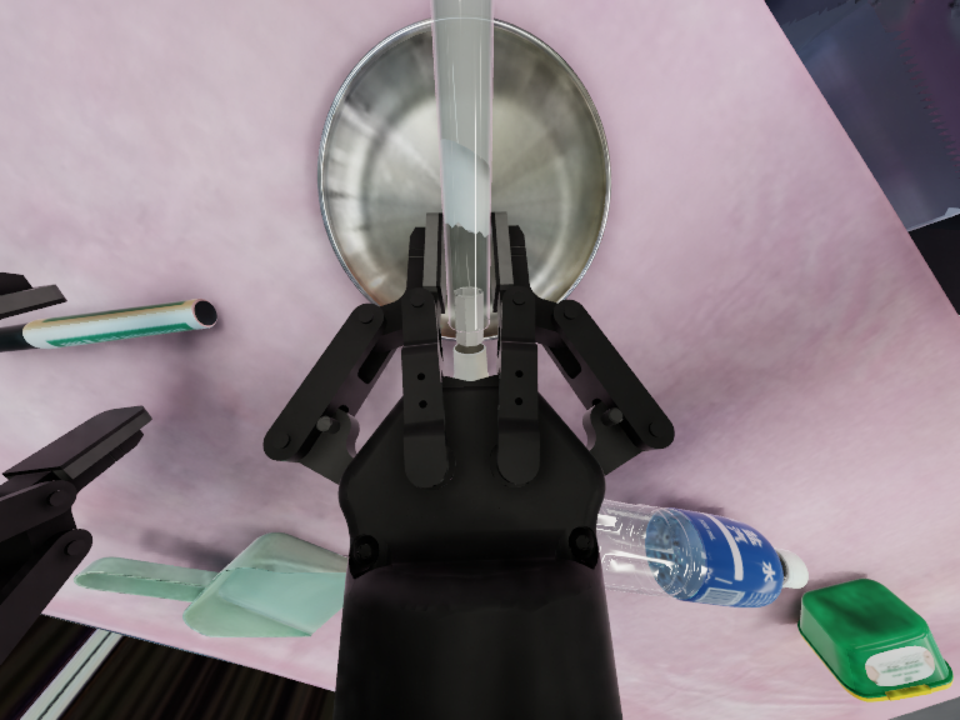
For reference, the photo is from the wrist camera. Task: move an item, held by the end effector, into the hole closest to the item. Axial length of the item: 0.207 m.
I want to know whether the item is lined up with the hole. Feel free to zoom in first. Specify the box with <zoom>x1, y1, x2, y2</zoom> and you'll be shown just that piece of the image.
<zoom>370, 230, 540, 400</zoom>
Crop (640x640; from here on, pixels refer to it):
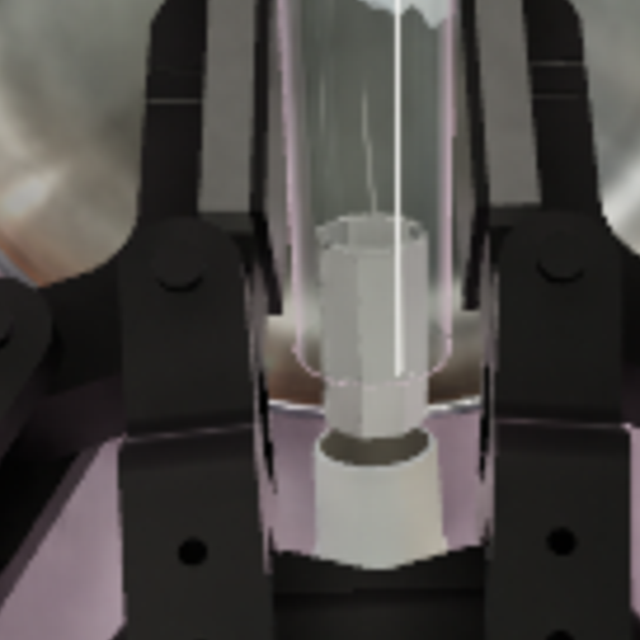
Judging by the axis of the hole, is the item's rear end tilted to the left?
no
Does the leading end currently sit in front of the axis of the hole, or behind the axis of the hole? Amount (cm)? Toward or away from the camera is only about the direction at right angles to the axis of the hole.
in front, 0.68 cm
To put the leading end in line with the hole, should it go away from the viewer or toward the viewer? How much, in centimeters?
away, 0.68 cm
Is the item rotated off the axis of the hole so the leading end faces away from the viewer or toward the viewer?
away
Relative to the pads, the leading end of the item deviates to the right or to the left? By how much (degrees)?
0 degrees
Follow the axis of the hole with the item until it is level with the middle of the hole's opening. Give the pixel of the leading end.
(377, 462)
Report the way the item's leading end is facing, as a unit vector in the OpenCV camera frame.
[0.00, 0.84, 0.54]
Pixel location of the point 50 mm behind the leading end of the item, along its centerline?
(366, 38)
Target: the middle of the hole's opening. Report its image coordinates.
(375, 442)
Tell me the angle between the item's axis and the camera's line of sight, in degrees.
61 degrees
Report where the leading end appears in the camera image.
(374, 413)
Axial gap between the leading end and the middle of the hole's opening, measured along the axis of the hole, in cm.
0.77 cm
